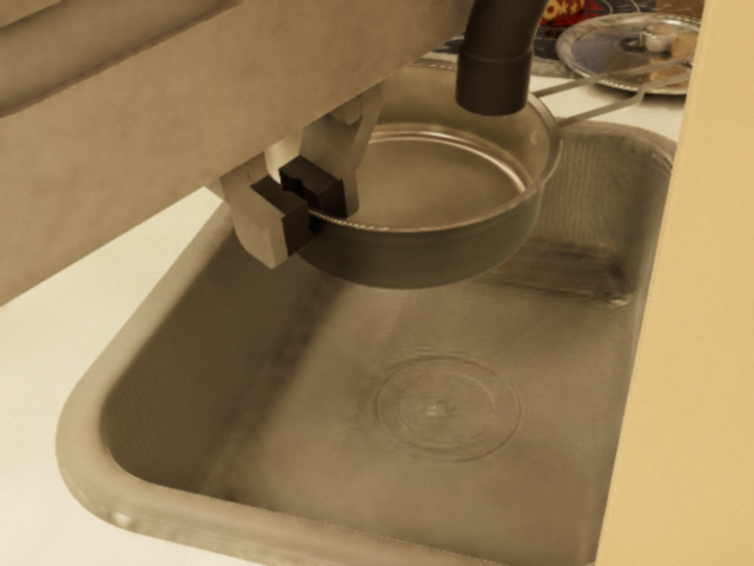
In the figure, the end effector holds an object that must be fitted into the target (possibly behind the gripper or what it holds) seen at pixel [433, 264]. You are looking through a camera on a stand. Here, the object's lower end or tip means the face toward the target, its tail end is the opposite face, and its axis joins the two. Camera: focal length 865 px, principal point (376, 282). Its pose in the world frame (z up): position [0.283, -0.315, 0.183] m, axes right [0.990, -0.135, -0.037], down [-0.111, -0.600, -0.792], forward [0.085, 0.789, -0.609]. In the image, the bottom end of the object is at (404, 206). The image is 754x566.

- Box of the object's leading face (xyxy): [278, 137, 531, 293]
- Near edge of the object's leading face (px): (403, 293)
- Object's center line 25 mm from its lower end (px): (404, 143)
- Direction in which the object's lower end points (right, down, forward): [0.02, 0.73, 0.68]
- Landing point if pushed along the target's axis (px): (405, 259)
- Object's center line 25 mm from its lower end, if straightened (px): (403, 140)
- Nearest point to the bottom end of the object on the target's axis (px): (433, 211)
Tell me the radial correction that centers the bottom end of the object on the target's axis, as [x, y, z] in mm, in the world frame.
[9.0, -4.4, 0.0]
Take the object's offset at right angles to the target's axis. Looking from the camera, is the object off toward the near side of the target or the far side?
Far side
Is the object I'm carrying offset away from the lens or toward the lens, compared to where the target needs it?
It's offset away from the lens.
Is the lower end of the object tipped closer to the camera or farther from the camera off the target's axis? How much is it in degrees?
Farther, 5°
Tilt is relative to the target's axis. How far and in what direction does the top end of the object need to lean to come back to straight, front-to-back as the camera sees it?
5° away from the camera
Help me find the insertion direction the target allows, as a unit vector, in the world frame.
[0.00, 0.00, -1.00]
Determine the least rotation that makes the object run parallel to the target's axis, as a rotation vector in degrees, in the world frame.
[-5, 0, 0]
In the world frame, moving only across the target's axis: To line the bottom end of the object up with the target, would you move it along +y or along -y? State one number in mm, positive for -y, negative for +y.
4
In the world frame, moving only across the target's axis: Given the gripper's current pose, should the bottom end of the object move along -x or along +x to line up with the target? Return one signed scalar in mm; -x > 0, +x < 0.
-9
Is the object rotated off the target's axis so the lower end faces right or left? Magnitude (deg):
Left, 1°
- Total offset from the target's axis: 10 mm
